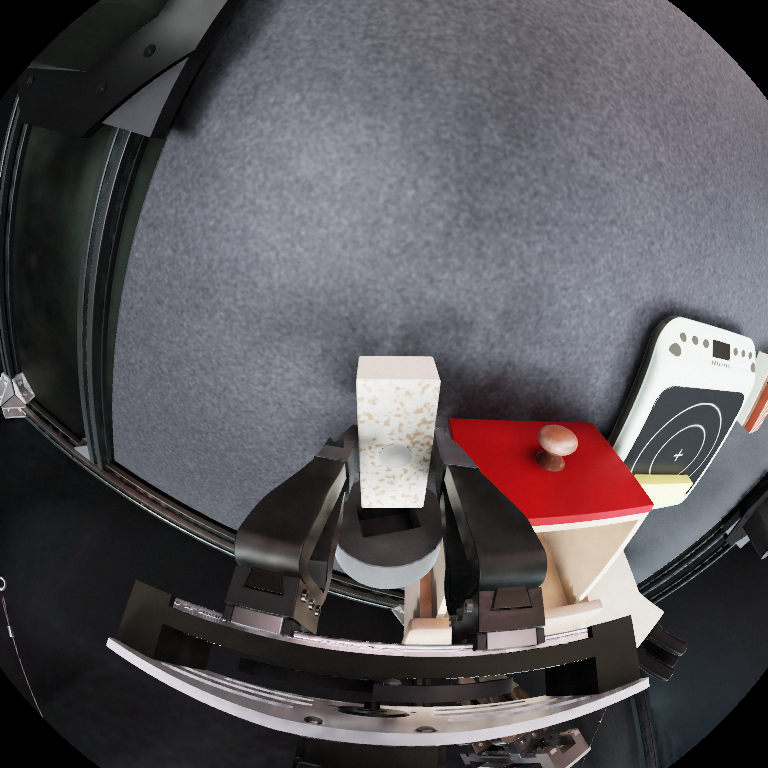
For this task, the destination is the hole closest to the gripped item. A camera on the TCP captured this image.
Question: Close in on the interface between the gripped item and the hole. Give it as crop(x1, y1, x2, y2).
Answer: crop(250, 330, 500, 580)
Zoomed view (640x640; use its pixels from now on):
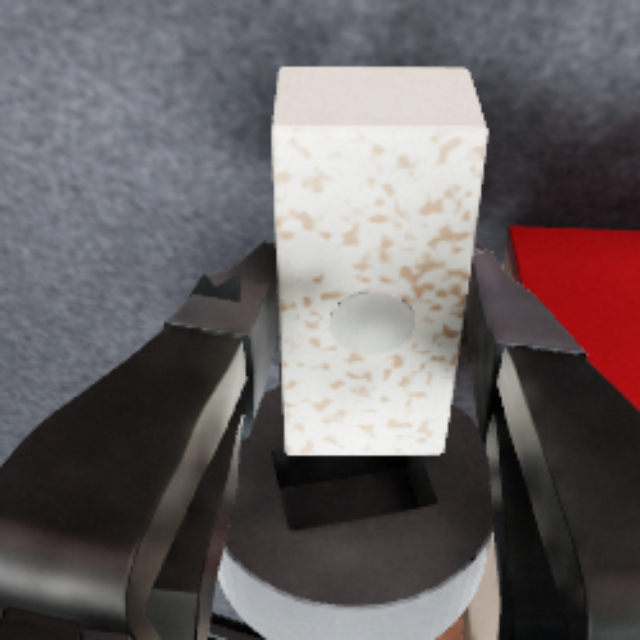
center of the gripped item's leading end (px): [363, 418]
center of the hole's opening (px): [352, 477]
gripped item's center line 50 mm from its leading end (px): [372, 219]
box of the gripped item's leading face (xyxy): [285, 380, 443, 457]
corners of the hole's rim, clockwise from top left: [270, 450], [409, 426], [438, 503], [288, 531]
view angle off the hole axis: 36 degrees
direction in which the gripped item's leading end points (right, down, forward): [-0.01, 0.86, 0.51]
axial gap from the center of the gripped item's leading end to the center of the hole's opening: 25 mm
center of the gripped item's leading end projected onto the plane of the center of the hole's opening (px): [359, 487]

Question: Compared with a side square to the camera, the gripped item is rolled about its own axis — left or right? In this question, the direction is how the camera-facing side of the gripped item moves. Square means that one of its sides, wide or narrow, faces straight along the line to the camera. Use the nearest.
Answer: right

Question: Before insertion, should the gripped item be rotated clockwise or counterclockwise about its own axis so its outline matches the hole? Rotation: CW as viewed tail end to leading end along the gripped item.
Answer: counterclockwise

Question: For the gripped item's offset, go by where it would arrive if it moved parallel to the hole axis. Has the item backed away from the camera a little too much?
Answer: No

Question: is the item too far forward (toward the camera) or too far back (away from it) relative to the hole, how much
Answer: too far forward, 3 mm

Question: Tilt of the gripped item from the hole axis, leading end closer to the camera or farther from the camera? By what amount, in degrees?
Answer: 0 degrees

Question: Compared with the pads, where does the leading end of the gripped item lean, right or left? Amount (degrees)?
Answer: 0 degrees

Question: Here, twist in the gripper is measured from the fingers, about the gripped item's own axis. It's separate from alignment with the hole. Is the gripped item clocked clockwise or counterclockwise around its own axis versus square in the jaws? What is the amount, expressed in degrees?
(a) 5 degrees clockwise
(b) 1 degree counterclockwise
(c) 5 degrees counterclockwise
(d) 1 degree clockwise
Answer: c
